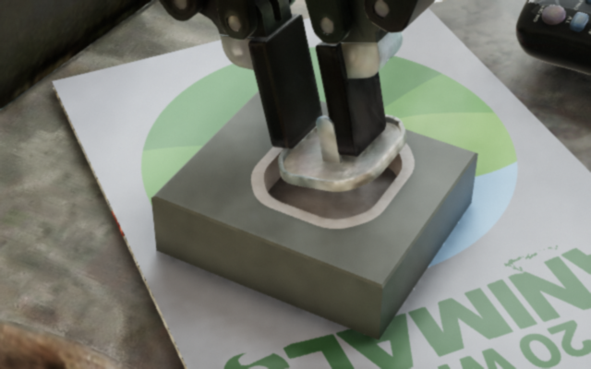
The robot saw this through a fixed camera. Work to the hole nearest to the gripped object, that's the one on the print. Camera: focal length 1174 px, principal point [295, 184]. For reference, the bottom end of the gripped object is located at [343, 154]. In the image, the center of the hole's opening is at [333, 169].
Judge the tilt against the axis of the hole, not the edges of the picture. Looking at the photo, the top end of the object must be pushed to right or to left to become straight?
right

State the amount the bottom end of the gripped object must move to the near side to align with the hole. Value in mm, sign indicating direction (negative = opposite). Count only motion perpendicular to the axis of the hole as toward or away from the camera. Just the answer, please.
+2.2

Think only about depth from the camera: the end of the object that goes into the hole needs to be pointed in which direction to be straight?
Away from the camera

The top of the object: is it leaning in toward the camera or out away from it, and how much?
Out away from the camera, 7.0 degrees

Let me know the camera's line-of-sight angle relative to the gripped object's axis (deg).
58.7°

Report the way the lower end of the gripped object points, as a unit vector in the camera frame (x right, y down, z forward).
[0.18, 0.83, 0.53]

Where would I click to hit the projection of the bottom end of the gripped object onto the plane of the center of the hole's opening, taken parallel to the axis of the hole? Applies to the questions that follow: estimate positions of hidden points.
[342, 165]

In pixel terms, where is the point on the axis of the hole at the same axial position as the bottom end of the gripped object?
[333, 158]
